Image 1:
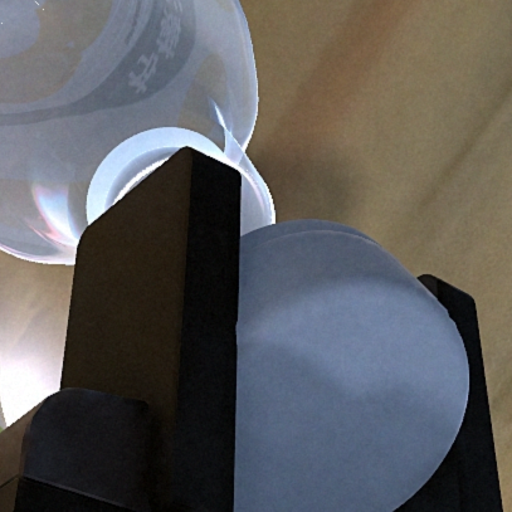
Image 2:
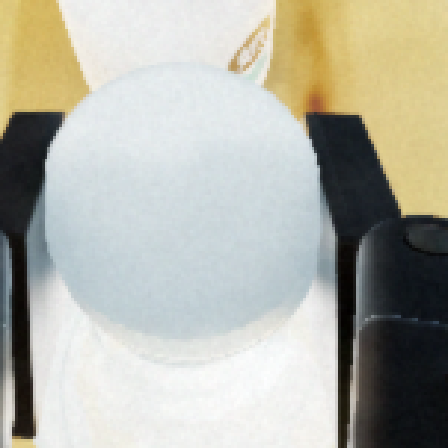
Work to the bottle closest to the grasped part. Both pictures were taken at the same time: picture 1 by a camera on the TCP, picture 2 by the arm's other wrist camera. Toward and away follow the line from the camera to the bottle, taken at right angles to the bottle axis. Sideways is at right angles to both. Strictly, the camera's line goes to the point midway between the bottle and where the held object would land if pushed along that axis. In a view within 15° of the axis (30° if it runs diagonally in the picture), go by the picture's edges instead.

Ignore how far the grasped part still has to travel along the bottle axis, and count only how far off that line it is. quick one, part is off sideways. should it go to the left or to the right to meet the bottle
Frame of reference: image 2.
to the left
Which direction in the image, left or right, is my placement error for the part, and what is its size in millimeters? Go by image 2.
Right, 2.3 mm
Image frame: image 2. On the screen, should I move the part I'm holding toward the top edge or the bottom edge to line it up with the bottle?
bottom
